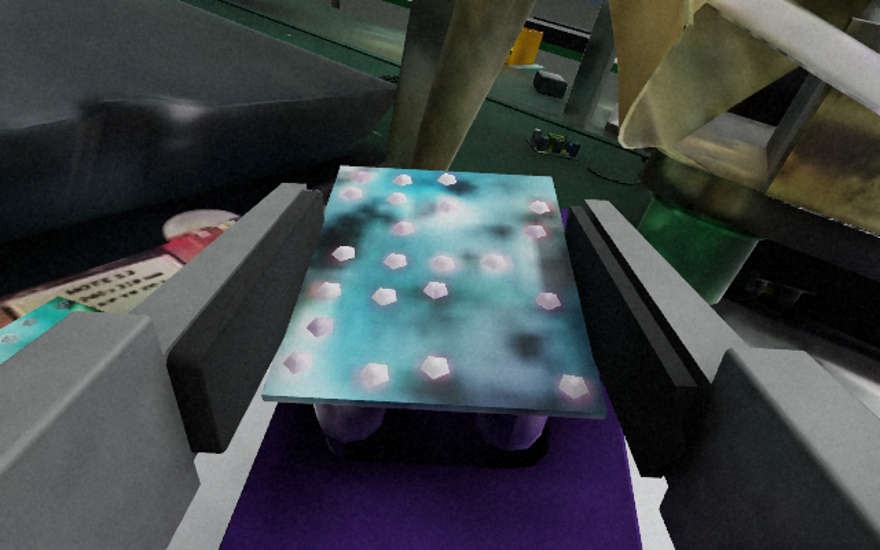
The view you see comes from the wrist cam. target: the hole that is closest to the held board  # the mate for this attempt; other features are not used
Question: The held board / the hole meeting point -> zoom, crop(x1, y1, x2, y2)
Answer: crop(270, 90, 730, 550)
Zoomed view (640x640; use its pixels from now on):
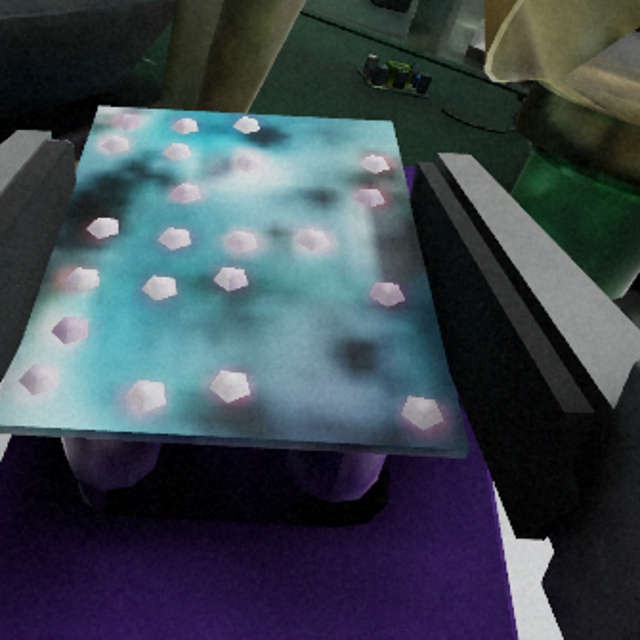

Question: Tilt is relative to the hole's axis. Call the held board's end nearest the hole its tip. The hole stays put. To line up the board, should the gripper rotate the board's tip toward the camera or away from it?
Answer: Rotate the tip 2° toward the camera.

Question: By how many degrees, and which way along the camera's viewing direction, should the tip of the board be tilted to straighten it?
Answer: 2° toward the camera

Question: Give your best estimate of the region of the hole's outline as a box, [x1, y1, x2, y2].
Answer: [66, 224, 392, 534]

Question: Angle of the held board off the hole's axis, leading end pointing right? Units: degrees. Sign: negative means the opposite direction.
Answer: -8

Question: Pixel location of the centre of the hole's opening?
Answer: x=247, y=345

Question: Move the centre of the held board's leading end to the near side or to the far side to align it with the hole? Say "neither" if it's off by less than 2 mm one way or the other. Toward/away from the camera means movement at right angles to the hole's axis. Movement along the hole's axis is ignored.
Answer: neither

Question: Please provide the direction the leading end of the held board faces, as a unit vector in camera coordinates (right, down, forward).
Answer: [-0.04, 0.72, 0.70]

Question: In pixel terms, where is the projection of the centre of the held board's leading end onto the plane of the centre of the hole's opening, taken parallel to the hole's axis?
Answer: x=234, y=345

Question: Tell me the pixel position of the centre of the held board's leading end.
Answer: x=232, y=330

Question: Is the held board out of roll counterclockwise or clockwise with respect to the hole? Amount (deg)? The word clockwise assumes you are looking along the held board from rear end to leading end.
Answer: 4° counterclockwise

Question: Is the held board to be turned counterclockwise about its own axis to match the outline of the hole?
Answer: No
